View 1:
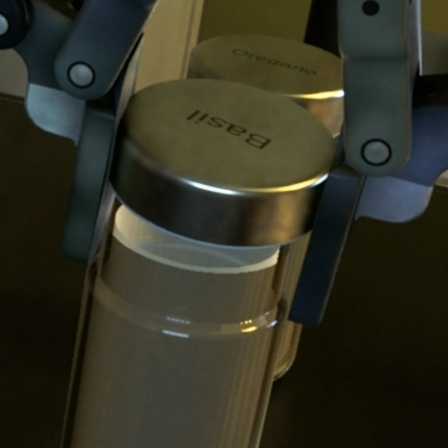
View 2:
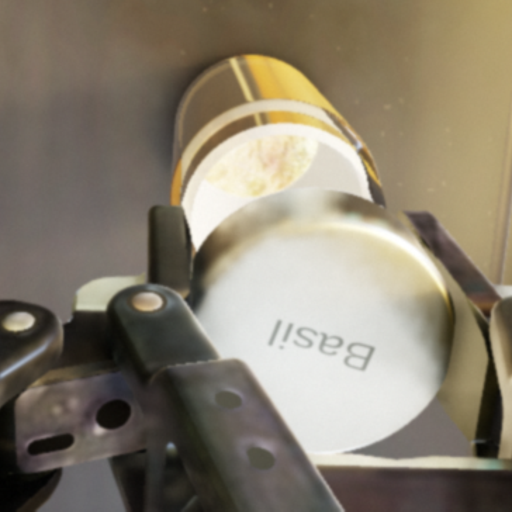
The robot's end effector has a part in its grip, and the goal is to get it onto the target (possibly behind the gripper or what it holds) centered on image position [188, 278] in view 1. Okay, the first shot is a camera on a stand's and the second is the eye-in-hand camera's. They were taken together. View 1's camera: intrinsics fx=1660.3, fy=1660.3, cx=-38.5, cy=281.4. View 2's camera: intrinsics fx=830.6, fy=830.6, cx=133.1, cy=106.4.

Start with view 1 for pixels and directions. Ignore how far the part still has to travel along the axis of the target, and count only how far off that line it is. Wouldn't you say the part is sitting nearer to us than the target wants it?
Yes

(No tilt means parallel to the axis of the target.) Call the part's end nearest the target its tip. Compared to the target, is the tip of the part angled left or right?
Left.

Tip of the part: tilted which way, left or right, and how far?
2° to the left

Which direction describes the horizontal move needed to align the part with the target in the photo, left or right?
Left

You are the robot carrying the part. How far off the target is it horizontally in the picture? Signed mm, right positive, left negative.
+2.1 mm

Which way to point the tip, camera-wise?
Toward the camera.

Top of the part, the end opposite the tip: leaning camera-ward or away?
Camera-ward
